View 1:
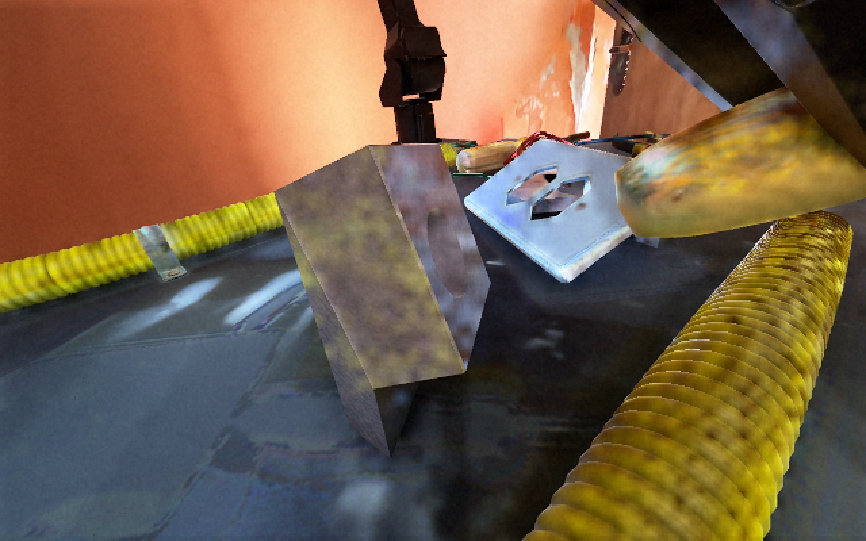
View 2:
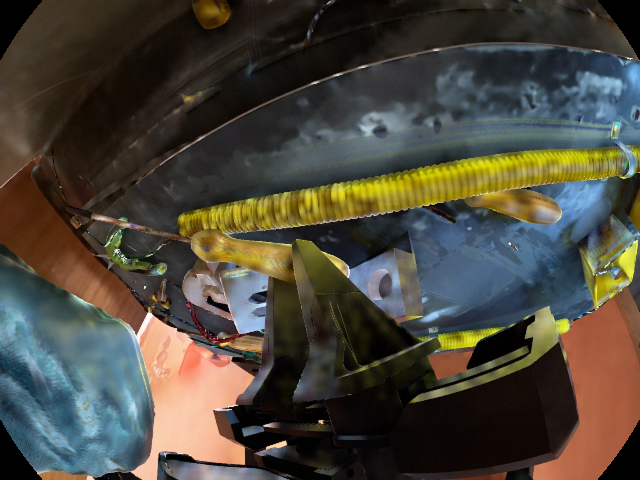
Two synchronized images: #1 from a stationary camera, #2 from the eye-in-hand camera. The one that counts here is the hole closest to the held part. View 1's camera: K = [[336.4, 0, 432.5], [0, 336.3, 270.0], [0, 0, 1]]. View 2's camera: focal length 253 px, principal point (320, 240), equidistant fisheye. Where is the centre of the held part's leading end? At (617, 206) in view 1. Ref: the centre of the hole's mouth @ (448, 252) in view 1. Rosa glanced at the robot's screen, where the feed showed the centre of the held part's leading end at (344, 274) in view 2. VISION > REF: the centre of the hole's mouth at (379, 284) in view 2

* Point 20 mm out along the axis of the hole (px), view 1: (533, 224)
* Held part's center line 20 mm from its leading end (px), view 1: (749, 164)
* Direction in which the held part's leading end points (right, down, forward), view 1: [-0.89, 0.28, 0.36]
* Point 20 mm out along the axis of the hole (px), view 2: (358, 280)
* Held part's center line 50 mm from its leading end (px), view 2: (266, 259)
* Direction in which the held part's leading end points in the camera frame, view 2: [0.81, 0.22, 0.55]
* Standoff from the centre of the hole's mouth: 35.4 mm
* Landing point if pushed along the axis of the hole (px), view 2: (382, 281)
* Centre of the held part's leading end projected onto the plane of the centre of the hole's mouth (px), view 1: (446, 260)
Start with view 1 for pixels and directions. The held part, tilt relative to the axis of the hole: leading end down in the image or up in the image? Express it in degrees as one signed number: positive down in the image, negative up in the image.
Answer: 1
